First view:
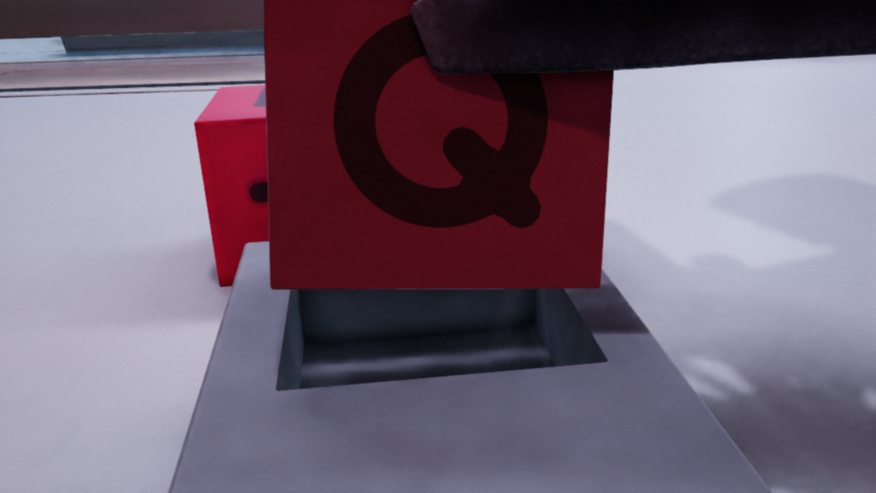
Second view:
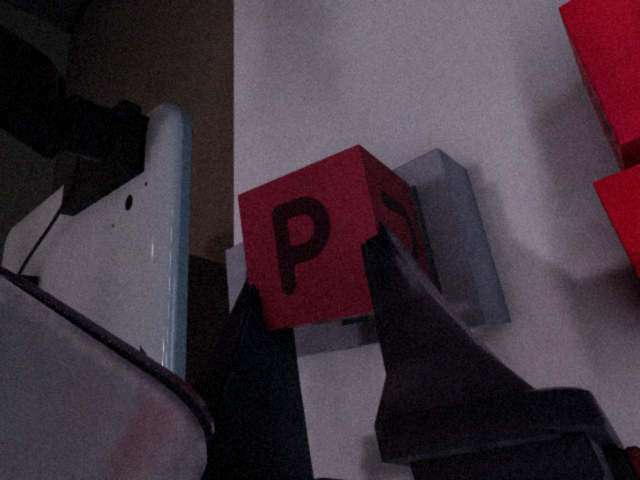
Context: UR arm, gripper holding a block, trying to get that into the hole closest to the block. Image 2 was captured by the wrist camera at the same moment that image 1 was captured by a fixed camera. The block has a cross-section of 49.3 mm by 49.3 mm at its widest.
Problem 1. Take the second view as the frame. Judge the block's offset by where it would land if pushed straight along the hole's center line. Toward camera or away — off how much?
0.7 mm toward the camera.
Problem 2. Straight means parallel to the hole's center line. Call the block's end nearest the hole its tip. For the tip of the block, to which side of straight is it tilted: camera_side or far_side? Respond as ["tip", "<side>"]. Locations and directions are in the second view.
["tip", "far_side"]
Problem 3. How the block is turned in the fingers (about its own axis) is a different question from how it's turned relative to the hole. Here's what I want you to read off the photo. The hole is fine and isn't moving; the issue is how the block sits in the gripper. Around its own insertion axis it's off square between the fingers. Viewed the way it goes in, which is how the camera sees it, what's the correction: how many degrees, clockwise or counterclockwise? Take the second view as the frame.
8 degrees counterclockwise
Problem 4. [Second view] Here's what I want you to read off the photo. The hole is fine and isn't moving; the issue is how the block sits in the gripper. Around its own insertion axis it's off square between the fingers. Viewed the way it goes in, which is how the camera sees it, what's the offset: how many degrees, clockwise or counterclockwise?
8 degrees clockwise
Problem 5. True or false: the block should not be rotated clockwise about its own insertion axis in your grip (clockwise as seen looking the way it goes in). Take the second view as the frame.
True
